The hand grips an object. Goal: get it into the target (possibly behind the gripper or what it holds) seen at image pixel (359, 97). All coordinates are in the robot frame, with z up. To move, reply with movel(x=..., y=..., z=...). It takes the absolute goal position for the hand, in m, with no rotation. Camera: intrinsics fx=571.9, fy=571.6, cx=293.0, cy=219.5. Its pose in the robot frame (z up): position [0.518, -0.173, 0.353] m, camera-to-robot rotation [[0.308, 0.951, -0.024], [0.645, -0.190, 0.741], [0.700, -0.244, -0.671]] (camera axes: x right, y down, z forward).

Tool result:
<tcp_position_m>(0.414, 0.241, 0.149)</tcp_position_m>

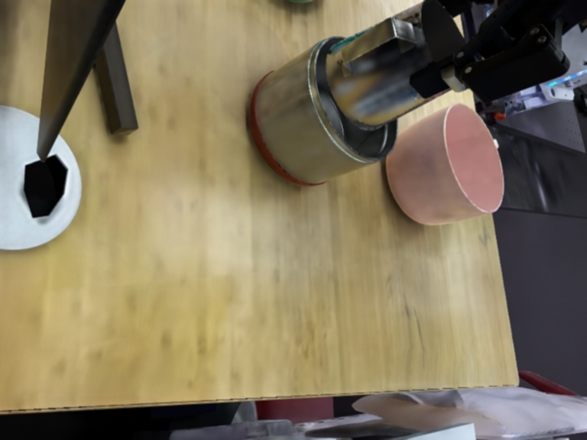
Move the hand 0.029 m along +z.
movel(x=0.414, y=0.241, z=0.178)
